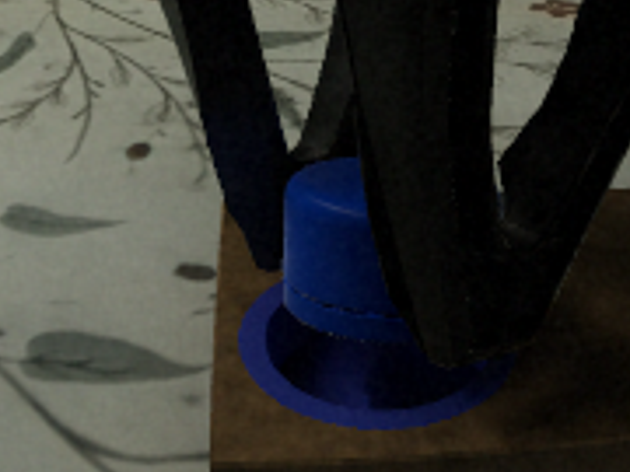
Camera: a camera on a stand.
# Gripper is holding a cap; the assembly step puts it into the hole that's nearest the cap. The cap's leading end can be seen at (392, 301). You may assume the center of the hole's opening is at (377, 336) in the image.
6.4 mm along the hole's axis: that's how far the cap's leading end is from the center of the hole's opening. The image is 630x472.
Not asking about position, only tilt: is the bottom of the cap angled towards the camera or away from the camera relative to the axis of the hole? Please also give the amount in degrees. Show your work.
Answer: If it were straight, the cap would be seen about 54° from end-on
It's seen about 69° from end-on
Its top leans 69 - 54 = 15° away from the camera, so its bottom points towards the camera
Answer: towards, 15°
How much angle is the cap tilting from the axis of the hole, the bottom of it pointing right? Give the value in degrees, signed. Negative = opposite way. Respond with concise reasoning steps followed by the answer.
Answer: Bottom at (392, 301)
10 mm back along its center line: (393, 233)
If it were straight, that would be at (392, 240)
The difference has a component of 1.6 px right
At about 7.4 px/mm, that's 1.6 / 7.4 = 0.2 mm
Its top leans asin(0.2 / 10) = 1° that way, so its bottom points left
Answer: -1
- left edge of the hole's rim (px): (265, 333)
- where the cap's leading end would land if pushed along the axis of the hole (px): (393, 338)
